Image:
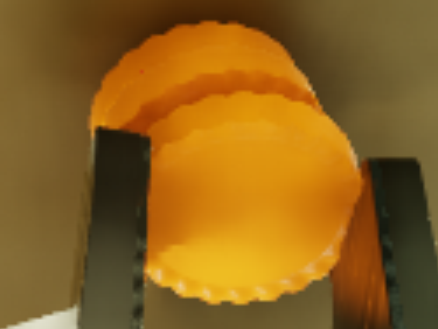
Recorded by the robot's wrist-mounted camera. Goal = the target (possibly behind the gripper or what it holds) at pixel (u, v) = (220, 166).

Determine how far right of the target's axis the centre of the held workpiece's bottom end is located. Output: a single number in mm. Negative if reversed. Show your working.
Leading end at (239, 185), target at (220, 166)
Gap along the axis ≈ 3.6 mm
Pushed straight on, it lands at (233, 167)
Its miss has a component of 11.2 px right
Scale that way ≈ 7.29 px/mm
Offset = 11.2 / 7.29 = 1.5 mm
So: 1.5
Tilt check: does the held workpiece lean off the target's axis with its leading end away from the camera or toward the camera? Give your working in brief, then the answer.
Leading end at (239, 185)
10 mm back along its center line: (246, 238)
If it were straight, that would be at (260, 237)
The difference has a component of 3.1 px toward the camera
At about 5.41 px/mm, that's 3.1 / 5.41 = 0.6 mm
Its tail end leans asin(0.6 / 10) = 3° that way, so its leading end points away from the camera
So: Away
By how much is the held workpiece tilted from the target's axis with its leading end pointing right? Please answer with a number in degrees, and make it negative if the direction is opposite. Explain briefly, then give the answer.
Leading end at (239, 185)
10 mm back along its center line: (246, 238)
If it were straight, that would be at (260, 237)
The difference has a component of 13.3 px left
At about 7.91 px/mm, that's 13.3 / 7.91 = 1.7 mm
Its tail end leans asin(1.7 / 10) = 10° that way, so its leading end points right
So: 10
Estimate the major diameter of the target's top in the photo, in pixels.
234 px
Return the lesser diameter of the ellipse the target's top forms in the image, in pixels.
171 px
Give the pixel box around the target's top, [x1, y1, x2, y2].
[104, 70, 330, 251]
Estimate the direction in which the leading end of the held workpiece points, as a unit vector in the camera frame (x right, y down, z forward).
[-0.09, -0.54, 0.84]
